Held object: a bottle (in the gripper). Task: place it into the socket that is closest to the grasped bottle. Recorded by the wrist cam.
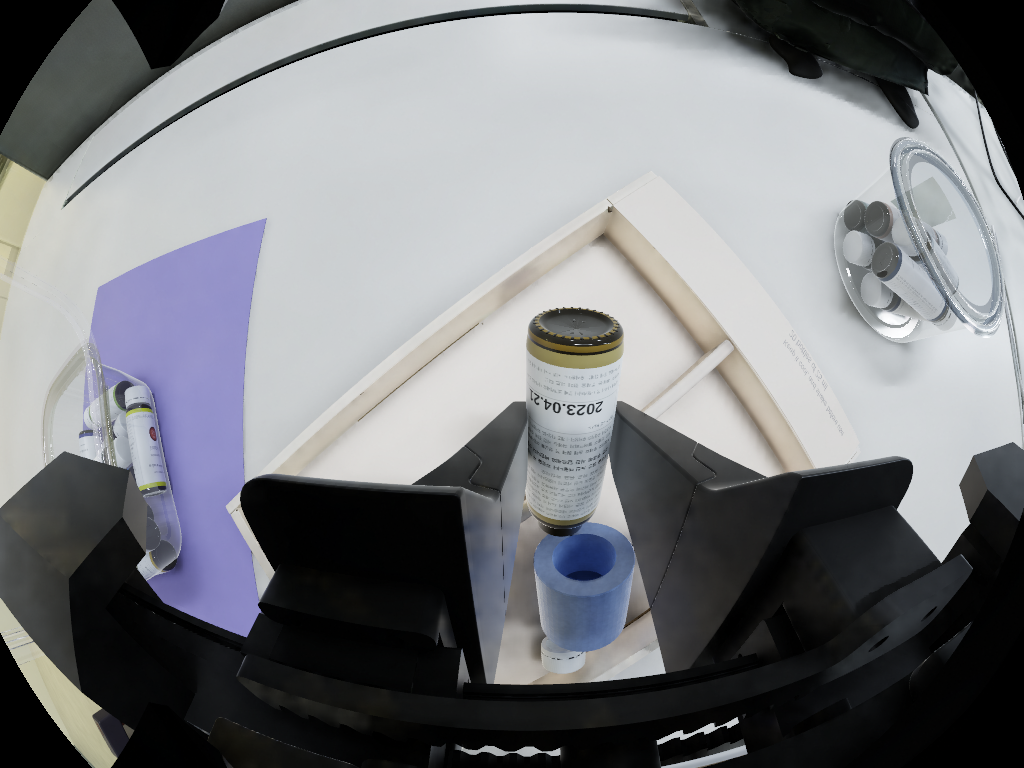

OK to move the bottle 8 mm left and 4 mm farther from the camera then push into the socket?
Not yet. That move goes the wrong way. Swing the bottle's tail end 6.0 degrees left and 7.5 degrees farther from the camera, pivoting on its leading end. Shift the bottle 8 mm right and 4 mm farther from the camera. Then slide it straight in.
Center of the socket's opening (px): [584, 556]
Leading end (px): [560, 518]
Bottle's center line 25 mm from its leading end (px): [565, 464]
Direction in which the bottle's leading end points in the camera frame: [0.02, 0.86, 0.52]
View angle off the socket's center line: 41.3 degrees
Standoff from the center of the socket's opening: 24 mm
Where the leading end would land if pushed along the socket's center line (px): [562, 563]
